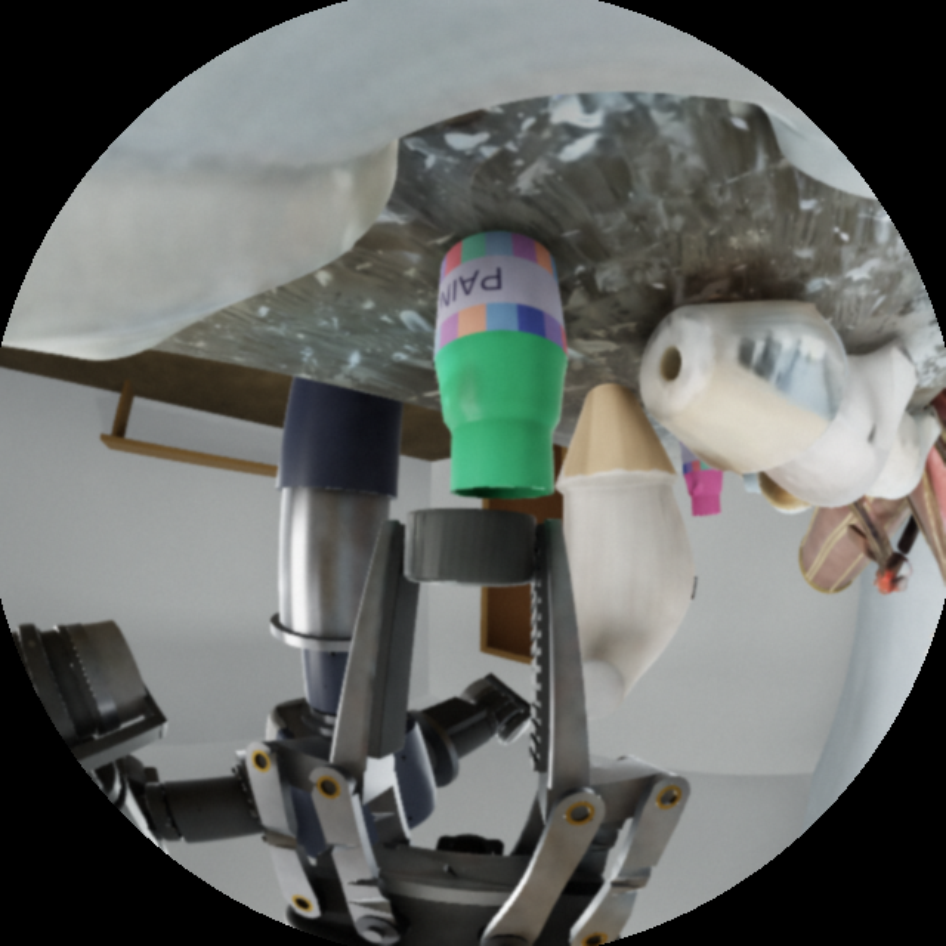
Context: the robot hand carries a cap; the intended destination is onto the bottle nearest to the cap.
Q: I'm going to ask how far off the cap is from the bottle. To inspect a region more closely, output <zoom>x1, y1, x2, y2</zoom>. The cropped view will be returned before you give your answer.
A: <zoom>340, 430, 590, 680</zoom>
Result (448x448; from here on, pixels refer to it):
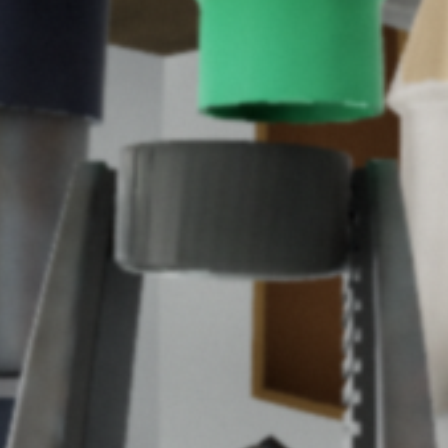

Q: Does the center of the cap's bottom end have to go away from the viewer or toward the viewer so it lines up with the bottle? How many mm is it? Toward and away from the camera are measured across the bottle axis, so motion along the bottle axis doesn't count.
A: Hard to tell from this view: probably between 9.0 mm toward and 4.0 mm away. A closer look or another angle would help.

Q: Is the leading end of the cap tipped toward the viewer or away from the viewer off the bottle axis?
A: away

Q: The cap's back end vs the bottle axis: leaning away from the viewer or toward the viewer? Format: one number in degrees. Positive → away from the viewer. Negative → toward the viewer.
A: -4
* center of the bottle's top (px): [291, 113]
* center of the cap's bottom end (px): [235, 157]
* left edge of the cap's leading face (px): [121, 154]
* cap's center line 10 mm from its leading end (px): [233, 223]
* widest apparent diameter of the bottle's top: 187 px
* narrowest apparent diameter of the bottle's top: 23 px
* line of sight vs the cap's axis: 83°
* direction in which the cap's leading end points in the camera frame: [0.03, -0.97, 0.25]

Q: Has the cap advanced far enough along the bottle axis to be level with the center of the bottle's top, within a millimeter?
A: no
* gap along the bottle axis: 6.6 mm
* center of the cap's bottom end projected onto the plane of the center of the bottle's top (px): [235, 114]
